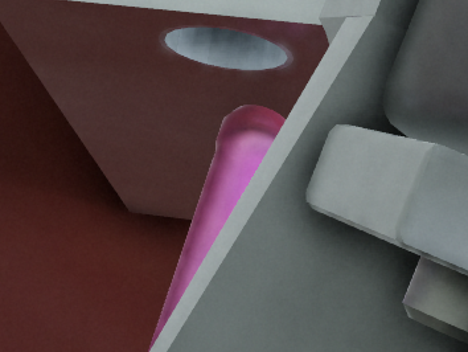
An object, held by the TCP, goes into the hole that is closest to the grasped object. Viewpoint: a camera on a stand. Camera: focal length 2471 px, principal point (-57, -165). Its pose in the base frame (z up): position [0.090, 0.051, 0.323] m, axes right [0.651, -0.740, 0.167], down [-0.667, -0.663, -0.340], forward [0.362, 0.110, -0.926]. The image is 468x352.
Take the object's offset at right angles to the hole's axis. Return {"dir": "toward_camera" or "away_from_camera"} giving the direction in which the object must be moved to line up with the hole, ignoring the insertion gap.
{"dir": "toward_camera"}
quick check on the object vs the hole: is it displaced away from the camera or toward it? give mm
away from the camera, 2 mm
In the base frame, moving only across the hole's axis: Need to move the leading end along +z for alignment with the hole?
Yes
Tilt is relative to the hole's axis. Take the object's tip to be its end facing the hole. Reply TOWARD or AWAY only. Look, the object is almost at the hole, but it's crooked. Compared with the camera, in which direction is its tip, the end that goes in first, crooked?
AWAY
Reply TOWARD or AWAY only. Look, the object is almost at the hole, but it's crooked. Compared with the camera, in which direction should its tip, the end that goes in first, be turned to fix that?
TOWARD
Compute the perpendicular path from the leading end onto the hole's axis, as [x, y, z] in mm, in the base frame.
[-2.6, 4.5, 0.7]
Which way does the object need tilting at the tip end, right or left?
Left
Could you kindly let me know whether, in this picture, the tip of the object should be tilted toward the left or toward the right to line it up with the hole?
The tip should be tilted toward the left.
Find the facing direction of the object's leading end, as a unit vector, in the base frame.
[0.93, 0.32, -0.19]
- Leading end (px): (261, 121)
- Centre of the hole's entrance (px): (225, 48)
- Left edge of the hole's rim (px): (164, 38)
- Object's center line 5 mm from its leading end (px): (248, 160)
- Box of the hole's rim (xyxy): [164, 27, 287, 69]
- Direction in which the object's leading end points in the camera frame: [0.34, -0.76, 0.55]
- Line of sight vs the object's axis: 60°
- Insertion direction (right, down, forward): [0.19, -0.91, 0.37]
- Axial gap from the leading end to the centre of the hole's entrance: 7 mm
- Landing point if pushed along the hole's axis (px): (270, 61)
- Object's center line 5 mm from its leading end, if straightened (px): (254, 166)
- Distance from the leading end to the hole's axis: 5 mm
